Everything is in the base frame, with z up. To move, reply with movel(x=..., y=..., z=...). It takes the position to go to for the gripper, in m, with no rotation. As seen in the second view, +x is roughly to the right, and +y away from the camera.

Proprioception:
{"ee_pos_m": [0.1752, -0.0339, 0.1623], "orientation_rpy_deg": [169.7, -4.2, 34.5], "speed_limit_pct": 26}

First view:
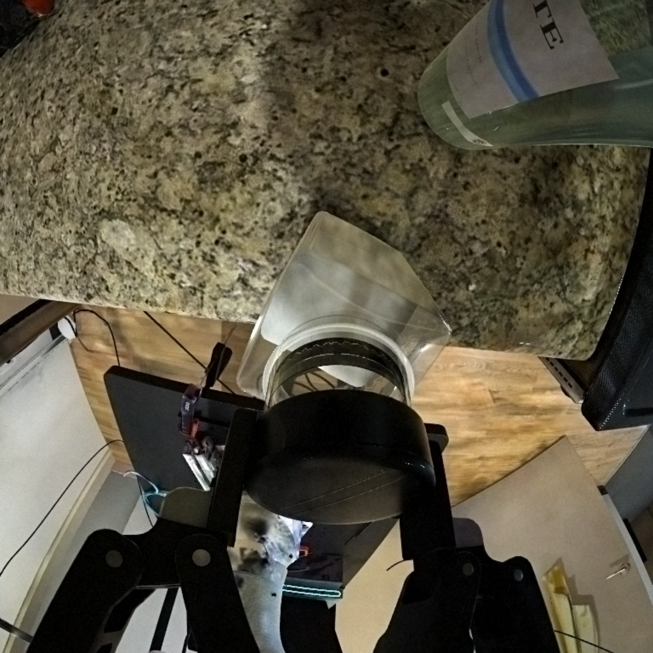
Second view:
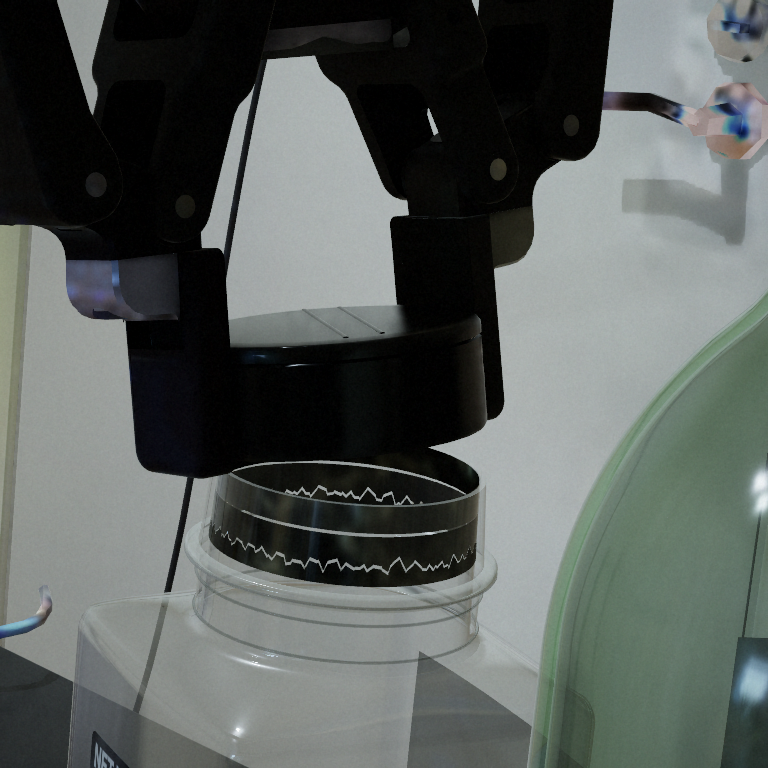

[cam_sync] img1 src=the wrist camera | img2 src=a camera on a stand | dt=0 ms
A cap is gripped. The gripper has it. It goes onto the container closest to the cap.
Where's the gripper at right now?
[0.1752, -0.0339, 0.1623]
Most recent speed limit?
26%
